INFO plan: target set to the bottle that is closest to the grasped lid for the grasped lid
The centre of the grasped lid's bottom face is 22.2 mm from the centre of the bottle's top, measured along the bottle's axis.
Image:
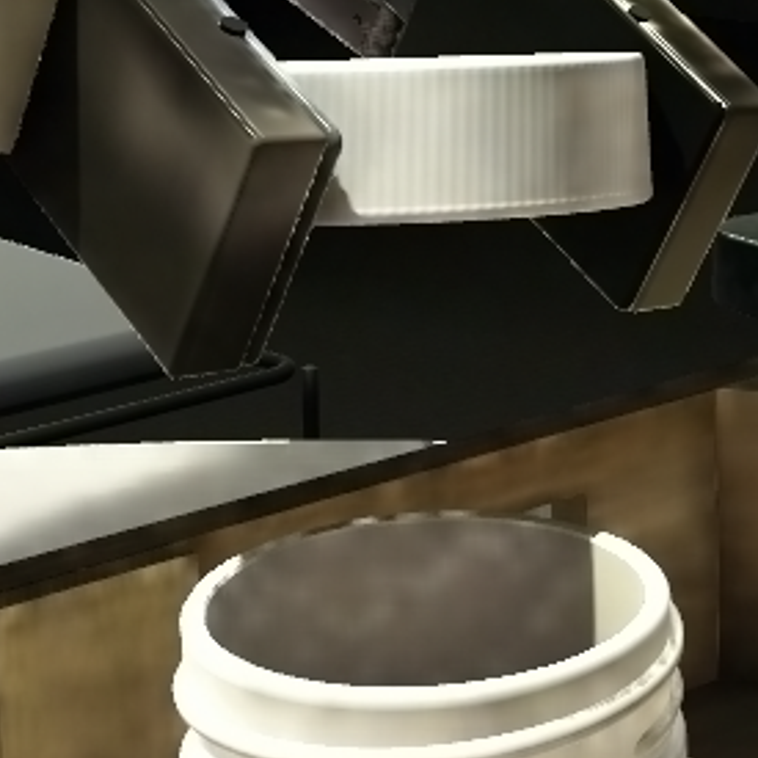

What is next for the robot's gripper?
Tilt the grasped lid's back end 9° nearer to the camera, pivoting on its leading end. Move the grasped lid 0.6 mm to the right and 26.8 mm nearer to the camera. Then slide it straight on.
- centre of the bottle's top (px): (425, 592)
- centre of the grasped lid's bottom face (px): (399, 205)
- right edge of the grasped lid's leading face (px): (651, 196)
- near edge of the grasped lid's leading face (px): (399, 223)
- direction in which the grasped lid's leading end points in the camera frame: [0.03, 0.99, 0.12]
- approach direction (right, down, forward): [0.03, 0.96, 0.27]
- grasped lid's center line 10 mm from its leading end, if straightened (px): (392, 80)
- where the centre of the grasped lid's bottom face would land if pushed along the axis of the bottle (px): (411, 471)
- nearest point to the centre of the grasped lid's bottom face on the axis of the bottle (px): (411, 290)
